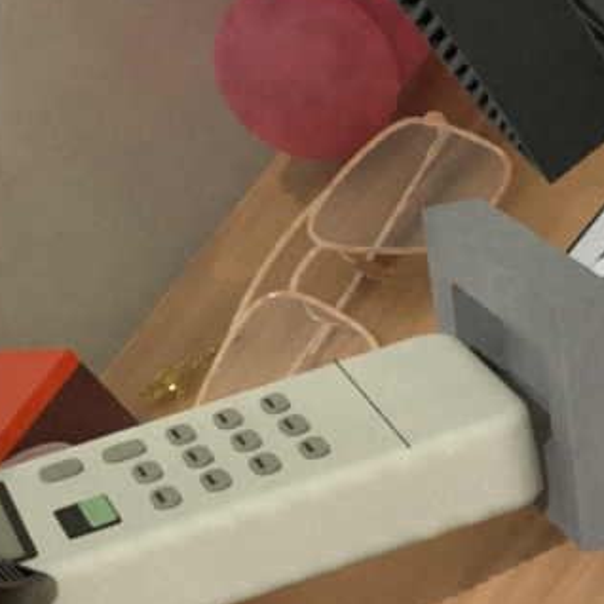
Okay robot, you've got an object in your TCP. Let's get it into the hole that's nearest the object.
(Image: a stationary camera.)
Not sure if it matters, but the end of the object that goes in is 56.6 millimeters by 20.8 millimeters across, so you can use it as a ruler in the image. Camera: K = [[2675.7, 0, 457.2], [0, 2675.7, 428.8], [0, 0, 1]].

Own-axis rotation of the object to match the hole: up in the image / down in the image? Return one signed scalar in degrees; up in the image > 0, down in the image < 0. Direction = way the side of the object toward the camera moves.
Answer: 3

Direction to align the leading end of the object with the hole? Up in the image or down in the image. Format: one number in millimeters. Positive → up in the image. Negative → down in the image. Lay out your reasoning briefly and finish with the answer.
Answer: Leading end at (500, 407), hole at (500, 365)
Gap along the axis ≈ 1.7 mm
Pushed straight in, it lands at (508, 405)
Its miss has a component of 41.3 px down in the image
Scale that way ≈ 4.8 px/mm
Offset = 41.3 / 4.8 = 8.6 mm
Final answer: 8.6

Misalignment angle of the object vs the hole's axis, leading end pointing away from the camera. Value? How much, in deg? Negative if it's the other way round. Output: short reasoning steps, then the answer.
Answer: If it were straight, the object would be seen about 74° from end-on
It's seen about 76° from end-on
Its tail end leans 76 - 74 = 2° away from the camera, so its leading end points towards the camera
Final answer: -2

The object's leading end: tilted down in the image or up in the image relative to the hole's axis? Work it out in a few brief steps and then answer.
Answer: Leading end at (500, 407)
50 mm back along its center line: (275, 482)
If it were straight, that would be at (270, 459)
The difference has a component of 23.3 px down in the image
At about 4.91 px/mm, that's 23.3 / 4.91 = 4.7 mm
Its tail end leans asin(4.7 / 50) = 5° that way, so its leading end points up in the image
Final answer: up

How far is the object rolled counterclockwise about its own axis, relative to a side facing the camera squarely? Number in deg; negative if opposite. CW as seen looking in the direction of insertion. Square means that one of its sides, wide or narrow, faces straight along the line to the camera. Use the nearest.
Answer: -25
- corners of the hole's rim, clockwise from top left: (449, 279), (542, 350), (555, 458), (462, 378)
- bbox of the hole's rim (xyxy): [449, 279, 555, 458]
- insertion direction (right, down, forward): [0.94, -0.21, 0.26]
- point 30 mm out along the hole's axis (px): (363, 395)
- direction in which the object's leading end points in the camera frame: [0.92, -0.31, 0.23]
